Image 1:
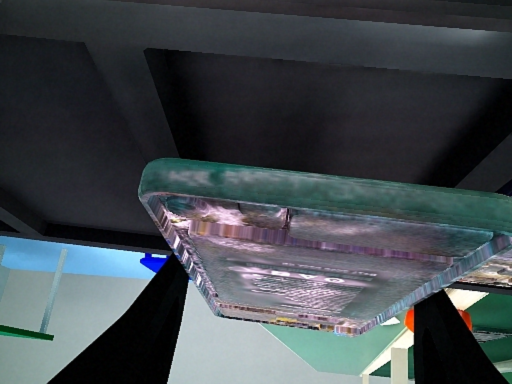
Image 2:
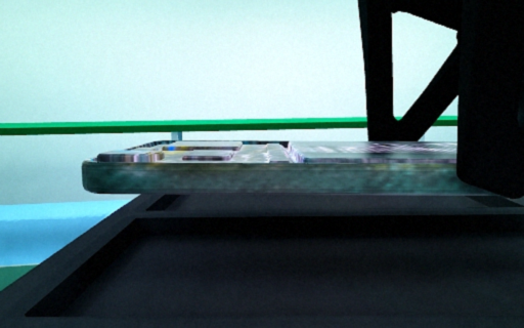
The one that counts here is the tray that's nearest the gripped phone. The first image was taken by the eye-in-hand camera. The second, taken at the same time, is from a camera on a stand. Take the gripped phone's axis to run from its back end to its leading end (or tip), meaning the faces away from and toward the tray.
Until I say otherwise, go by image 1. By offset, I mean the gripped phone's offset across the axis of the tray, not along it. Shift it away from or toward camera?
Away

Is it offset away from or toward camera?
Toward
